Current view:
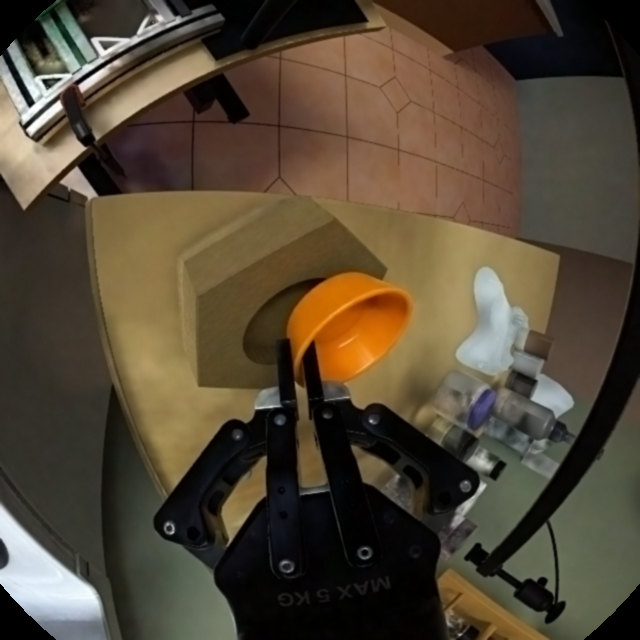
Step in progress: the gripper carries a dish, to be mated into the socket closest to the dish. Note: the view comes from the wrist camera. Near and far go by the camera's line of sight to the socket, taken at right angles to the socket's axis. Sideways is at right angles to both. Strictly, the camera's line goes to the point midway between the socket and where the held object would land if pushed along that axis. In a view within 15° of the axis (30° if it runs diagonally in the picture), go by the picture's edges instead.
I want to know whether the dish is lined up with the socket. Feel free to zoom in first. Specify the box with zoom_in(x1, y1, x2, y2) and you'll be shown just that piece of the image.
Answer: zoom_in(190, 120, 490, 420)
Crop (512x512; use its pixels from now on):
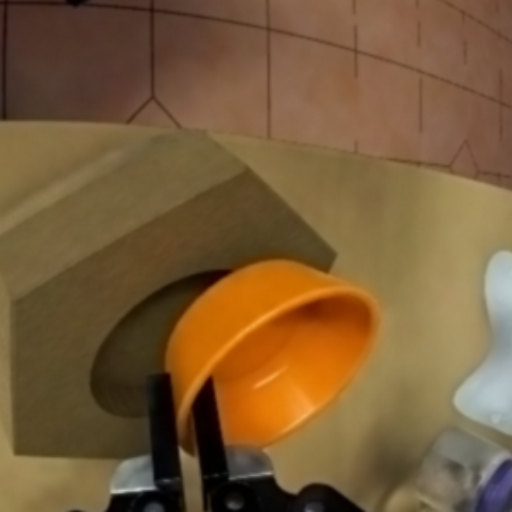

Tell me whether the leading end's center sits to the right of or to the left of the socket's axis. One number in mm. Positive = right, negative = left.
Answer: 21.6

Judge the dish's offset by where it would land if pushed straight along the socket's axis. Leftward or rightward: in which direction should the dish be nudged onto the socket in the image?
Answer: Leftward

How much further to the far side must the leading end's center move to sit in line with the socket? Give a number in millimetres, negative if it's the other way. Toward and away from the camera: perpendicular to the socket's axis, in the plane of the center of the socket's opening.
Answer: 4.5

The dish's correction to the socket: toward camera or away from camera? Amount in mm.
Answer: Away from camera, 4.5 mm.

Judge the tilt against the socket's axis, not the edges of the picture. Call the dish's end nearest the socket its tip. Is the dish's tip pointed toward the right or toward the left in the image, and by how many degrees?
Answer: Toward the right, 2°

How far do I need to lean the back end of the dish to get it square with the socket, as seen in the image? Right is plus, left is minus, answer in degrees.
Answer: 2°

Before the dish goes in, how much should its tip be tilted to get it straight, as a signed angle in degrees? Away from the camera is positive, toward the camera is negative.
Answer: -3°

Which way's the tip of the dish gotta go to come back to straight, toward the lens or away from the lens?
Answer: Toward
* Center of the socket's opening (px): (183, 351)
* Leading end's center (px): (242, 328)
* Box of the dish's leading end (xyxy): [163, 256, 312, 389]
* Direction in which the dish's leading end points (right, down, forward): [-0.49, -0.67, 0.56]
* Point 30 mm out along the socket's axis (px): (227, 412)
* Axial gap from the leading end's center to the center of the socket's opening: 10.6 mm
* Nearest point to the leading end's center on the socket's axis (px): (197, 372)
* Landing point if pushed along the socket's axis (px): (226, 309)
